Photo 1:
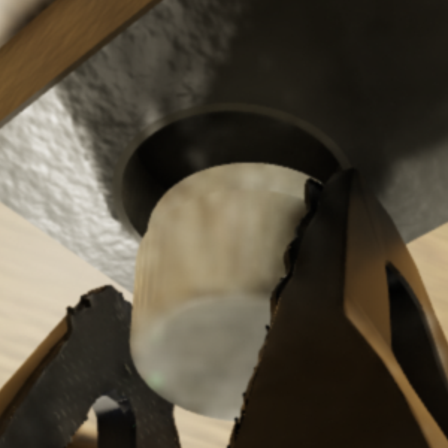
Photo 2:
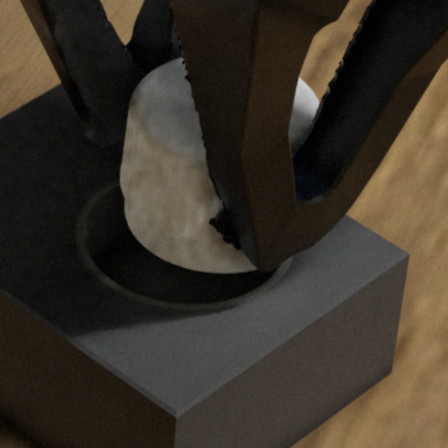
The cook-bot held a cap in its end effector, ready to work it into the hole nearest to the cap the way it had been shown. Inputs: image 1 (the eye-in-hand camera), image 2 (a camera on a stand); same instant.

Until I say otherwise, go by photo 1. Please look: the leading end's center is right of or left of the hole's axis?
right

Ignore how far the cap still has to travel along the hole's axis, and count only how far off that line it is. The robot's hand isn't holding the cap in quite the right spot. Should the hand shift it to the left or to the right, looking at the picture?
It should shift it to the left.

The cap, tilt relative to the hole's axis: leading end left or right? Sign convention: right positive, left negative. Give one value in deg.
-1

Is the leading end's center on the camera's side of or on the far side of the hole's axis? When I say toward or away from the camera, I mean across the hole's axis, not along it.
far side

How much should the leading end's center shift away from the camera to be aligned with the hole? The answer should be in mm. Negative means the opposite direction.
-5
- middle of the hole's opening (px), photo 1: x=234, y=199
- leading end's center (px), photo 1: x=251, y=237
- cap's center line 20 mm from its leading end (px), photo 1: x=246, y=354
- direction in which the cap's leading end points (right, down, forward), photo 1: [0.03, -0.68, 0.73]
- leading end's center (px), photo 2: x=217, y=214
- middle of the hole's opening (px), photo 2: x=185, y=236
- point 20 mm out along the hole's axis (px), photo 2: x=192, y=134
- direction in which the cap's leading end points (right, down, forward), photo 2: [-0.03, 0.76, 0.64]
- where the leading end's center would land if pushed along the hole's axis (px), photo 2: x=216, y=225
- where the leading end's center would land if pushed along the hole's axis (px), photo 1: x=251, y=225
